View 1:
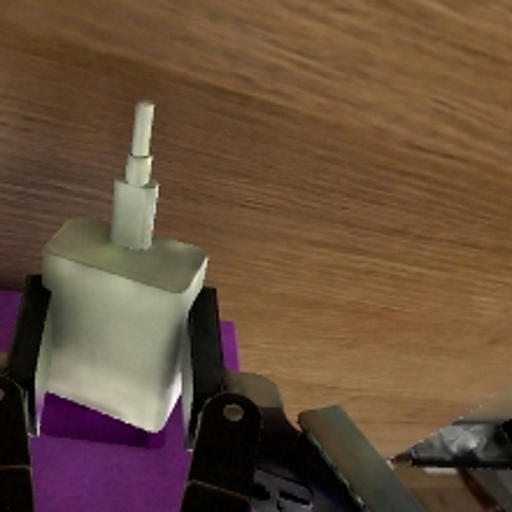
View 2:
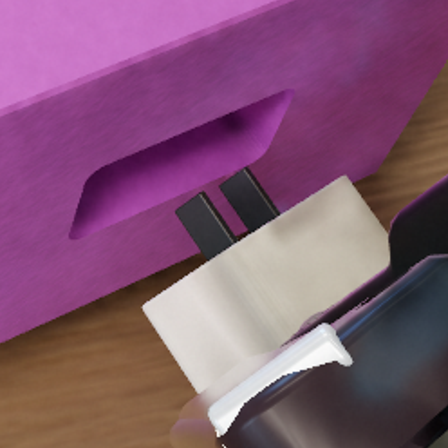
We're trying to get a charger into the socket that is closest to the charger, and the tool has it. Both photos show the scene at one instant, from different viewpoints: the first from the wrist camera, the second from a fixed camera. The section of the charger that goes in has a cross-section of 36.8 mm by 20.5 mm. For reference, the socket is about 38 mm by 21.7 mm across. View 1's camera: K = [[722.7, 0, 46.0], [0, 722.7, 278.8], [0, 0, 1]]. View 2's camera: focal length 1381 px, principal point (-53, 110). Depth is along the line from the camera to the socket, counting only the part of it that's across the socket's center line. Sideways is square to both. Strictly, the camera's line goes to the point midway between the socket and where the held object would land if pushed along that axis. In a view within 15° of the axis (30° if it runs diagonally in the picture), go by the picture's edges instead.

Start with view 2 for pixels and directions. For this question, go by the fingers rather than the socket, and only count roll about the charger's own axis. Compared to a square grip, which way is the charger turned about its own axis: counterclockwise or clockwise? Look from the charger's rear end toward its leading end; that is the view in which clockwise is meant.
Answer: clockwise
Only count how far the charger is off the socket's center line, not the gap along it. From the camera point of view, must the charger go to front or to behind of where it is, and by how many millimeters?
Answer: To behind, 3.1 mm
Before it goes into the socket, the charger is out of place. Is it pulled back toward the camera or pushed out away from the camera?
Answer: Pulled back
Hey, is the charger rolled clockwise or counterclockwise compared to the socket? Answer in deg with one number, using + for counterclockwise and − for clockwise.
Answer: -24.8
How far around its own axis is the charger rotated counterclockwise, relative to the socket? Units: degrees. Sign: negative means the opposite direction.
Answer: -24.8
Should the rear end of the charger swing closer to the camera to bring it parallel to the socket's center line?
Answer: yes
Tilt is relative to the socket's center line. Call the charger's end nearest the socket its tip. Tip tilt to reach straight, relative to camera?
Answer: 16.1° away from the camera.
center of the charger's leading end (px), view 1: (108, 409)
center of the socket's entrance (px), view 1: (103, 409)
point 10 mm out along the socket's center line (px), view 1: (110, 393)
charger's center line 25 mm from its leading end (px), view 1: (115, 346)
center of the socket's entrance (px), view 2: (181, 165)
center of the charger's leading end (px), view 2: (210, 187)
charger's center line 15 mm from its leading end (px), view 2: (269, 272)
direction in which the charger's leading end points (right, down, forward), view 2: [-0.54, -0.82, 0.21]
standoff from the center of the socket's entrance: 6.8 mm
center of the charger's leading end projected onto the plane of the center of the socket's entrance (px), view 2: (186, 152)
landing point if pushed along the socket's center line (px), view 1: (103, 420)
